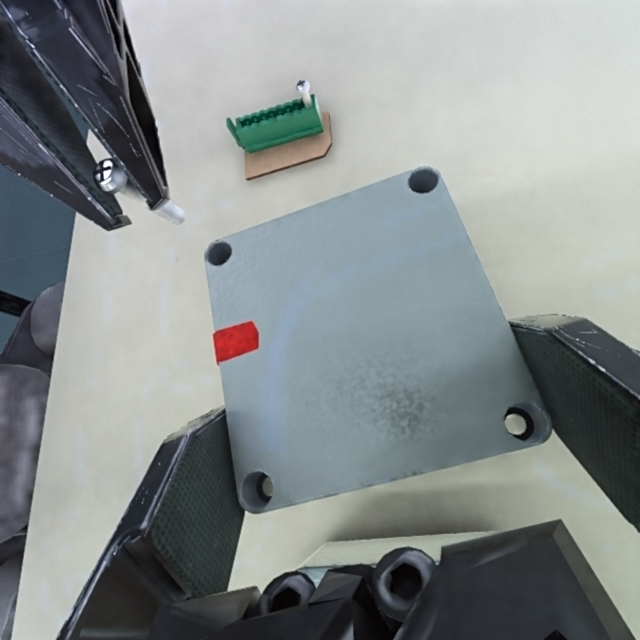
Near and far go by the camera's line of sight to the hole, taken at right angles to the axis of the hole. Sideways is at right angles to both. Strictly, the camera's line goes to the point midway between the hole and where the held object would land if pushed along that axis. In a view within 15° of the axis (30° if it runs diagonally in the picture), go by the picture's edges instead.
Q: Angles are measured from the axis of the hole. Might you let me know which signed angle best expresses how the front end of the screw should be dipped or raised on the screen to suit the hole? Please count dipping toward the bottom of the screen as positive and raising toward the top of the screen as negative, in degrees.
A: +8°

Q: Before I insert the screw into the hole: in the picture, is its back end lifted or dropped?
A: Dropped
